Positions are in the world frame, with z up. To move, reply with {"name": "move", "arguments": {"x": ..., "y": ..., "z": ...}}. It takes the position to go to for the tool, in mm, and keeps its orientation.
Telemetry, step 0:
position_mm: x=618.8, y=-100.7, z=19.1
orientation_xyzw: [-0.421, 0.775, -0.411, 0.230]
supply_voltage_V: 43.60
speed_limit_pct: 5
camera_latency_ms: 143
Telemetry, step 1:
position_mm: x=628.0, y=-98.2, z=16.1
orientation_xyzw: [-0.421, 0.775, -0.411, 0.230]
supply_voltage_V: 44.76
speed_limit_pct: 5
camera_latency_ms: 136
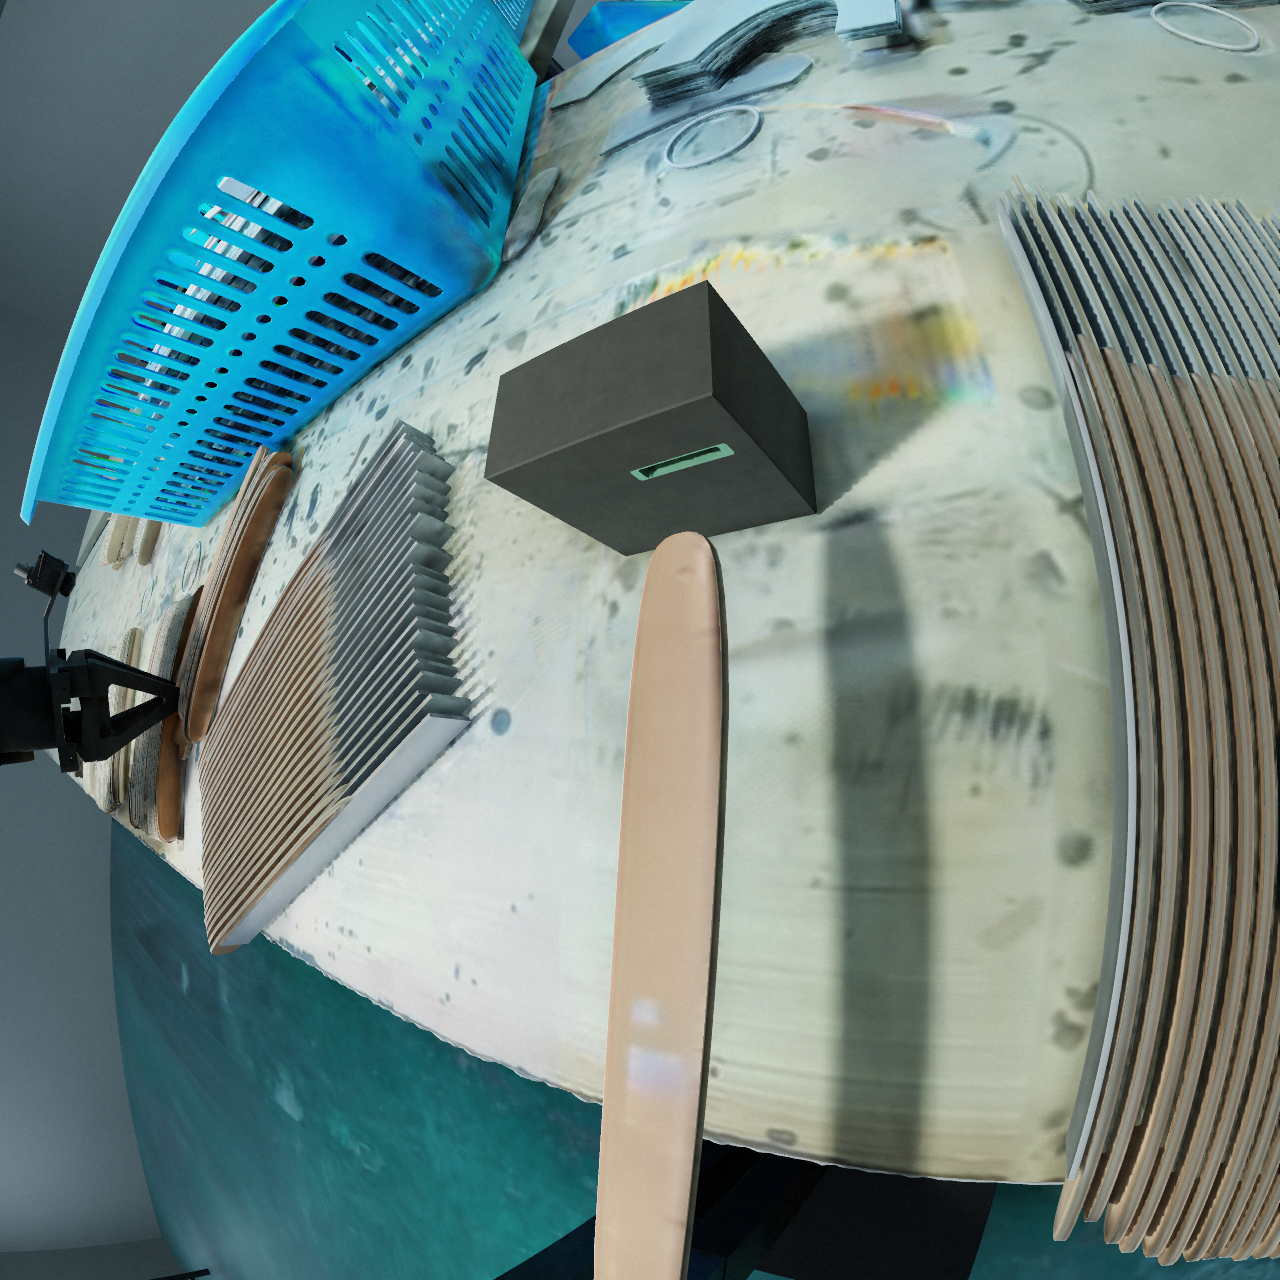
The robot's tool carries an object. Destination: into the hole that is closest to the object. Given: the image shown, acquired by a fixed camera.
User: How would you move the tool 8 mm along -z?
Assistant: {"name": "move", "arguments": {"x": 628.0, "y": -98.2, "z": 8.1}}

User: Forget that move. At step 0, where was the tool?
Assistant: x=618.8, y=-100.7, z=19.1
